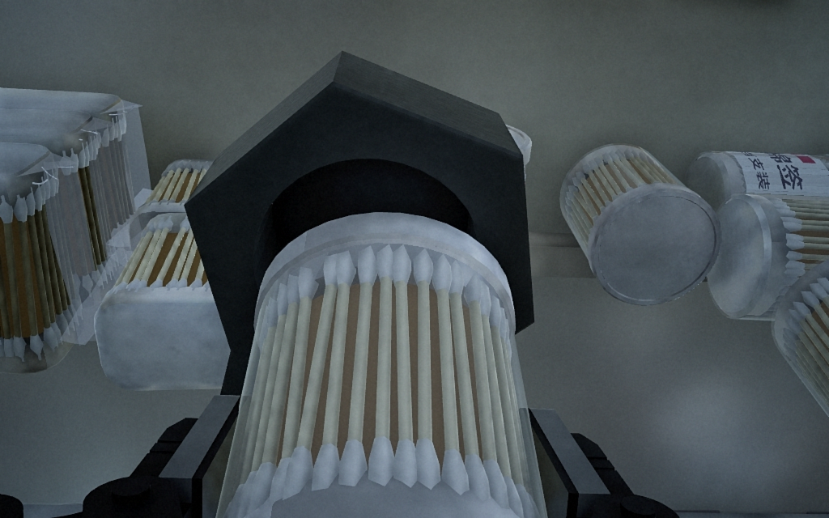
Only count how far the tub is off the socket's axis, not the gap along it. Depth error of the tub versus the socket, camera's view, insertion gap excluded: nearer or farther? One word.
farther
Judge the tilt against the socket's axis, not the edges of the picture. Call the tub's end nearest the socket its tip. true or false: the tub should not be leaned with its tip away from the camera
false
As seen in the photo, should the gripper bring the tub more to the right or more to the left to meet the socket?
It should bring it more to the left.
